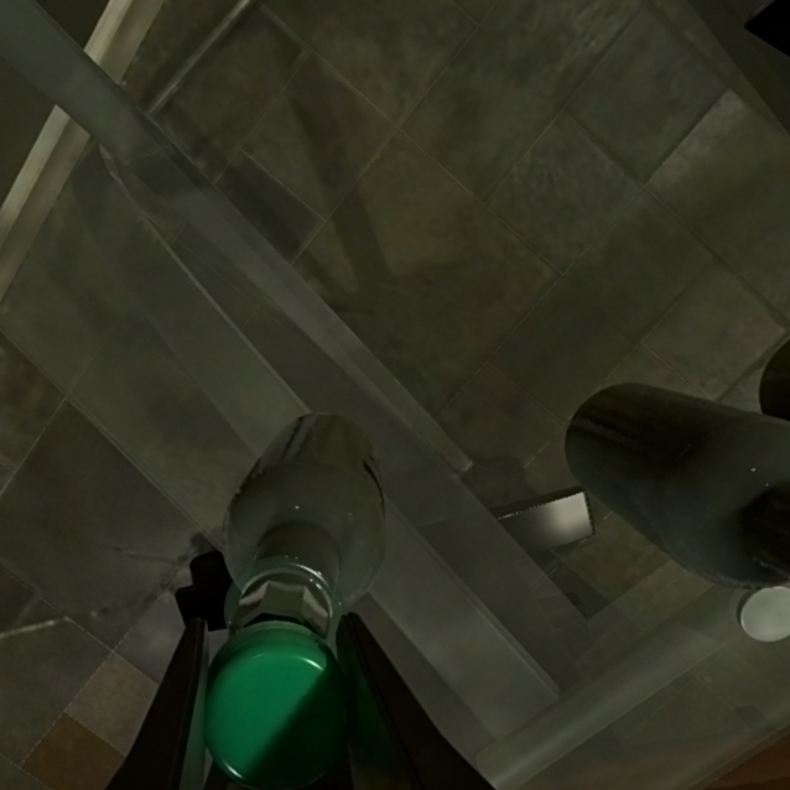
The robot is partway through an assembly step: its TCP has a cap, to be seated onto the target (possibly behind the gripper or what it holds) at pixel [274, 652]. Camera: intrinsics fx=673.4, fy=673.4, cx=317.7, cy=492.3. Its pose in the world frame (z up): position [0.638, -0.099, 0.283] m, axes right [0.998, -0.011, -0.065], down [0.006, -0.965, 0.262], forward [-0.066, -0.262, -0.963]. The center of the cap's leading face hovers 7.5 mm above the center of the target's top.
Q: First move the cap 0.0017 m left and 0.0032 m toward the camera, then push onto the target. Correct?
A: Not yet. Swing the cap's tail end 7° left and 16° away from the camera, pivoting on its leading end. Then make that move, and guide it straight on.

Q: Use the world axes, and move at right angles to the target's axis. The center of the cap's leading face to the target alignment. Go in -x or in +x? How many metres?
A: -x, 0.0009 m

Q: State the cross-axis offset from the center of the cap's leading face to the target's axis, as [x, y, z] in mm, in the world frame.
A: [-0.9, 3.5, 0.0]

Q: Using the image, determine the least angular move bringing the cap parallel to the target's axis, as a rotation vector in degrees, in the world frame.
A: [13, -10, 0]

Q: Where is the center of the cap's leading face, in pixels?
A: (274, 688)

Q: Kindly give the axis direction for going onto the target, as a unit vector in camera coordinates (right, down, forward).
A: [0.07, -0.26, 0.96]

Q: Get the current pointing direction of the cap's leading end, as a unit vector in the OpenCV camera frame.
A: [-0.11, -0.03, 0.99]

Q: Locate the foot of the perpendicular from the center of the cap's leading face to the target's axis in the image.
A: (269, 671)

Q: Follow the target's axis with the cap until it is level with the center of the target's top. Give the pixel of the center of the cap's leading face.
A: (279, 668)
